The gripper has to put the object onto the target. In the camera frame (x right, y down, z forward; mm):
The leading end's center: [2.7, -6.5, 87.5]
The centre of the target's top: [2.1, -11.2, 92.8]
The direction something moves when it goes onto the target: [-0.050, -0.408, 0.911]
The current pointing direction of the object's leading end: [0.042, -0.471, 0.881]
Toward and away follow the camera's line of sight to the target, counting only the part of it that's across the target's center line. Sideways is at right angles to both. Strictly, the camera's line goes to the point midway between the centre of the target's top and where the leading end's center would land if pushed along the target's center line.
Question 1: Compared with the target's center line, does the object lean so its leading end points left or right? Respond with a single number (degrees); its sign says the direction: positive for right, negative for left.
+6
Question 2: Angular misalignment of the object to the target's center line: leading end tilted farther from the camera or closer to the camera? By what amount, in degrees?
Closer, 3°
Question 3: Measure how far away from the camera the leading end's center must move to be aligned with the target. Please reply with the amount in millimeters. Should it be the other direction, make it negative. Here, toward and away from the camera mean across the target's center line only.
-2.1
